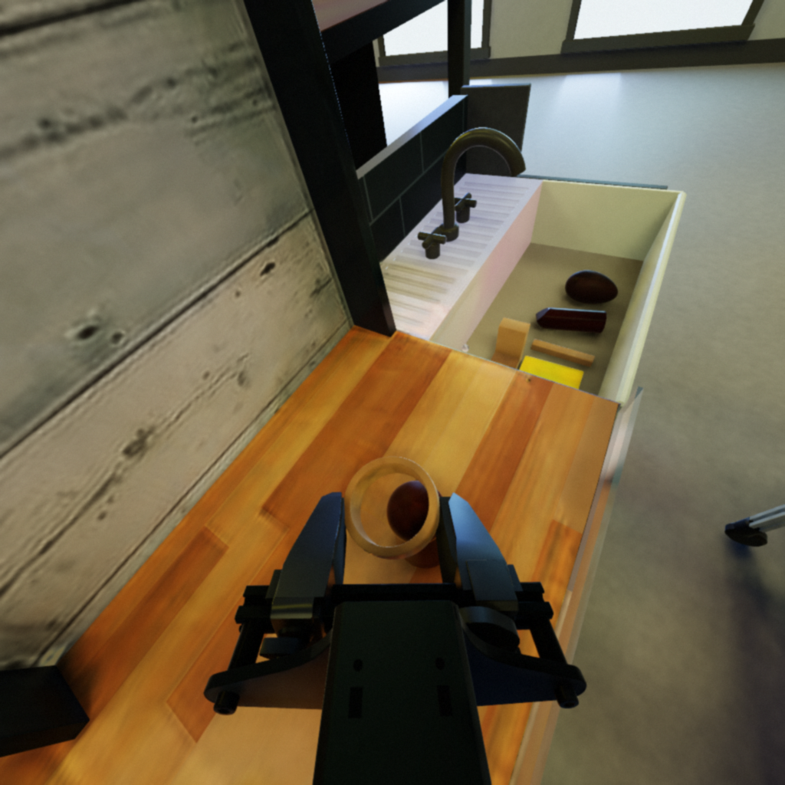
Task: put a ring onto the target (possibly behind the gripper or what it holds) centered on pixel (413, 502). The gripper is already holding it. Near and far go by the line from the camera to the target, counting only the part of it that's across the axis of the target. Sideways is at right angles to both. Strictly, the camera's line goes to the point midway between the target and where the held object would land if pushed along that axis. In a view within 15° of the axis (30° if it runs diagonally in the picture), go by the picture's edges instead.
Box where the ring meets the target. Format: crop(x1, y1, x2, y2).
crop(310, 430, 480, 600)
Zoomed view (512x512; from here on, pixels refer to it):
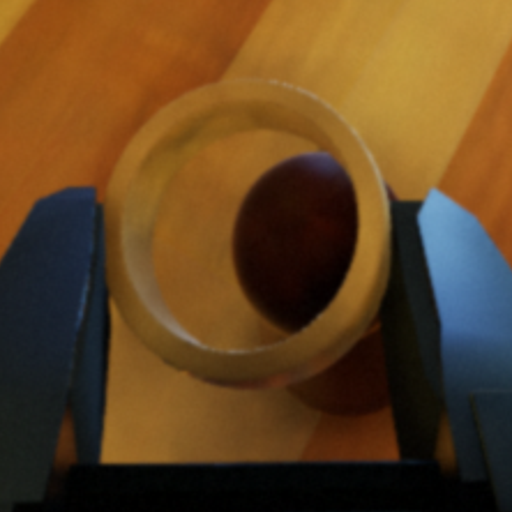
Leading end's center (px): (258, 239)
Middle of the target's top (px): (311, 216)
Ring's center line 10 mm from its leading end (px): (245, 226)
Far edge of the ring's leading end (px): (210, 120)
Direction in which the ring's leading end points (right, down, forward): [0.20, 0.49, 0.85]
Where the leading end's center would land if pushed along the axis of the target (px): (262, 245)
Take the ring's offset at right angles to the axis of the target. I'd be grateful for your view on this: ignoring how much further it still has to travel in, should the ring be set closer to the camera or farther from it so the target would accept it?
farther
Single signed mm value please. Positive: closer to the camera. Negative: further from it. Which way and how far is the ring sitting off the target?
1
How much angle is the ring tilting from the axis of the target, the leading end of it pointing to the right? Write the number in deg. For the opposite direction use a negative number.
4
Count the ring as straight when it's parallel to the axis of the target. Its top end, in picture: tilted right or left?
left
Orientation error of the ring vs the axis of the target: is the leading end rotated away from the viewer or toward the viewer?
Away
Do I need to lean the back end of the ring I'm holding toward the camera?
No.
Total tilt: 6 degrees
